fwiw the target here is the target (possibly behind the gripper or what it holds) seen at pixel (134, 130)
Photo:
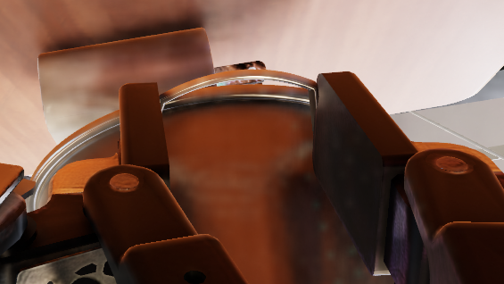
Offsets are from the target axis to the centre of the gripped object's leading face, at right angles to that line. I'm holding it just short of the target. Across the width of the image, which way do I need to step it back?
To the left.
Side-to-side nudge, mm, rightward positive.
-17.6 mm
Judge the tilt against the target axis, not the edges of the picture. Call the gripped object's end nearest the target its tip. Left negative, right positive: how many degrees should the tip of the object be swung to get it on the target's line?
-2°
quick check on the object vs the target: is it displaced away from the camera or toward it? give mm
toward the camera, 16.4 mm
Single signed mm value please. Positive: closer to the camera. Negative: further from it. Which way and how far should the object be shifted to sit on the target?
-16.4
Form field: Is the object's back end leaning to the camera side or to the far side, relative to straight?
The back end leans 19° to the camera side.
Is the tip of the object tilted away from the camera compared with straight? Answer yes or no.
yes
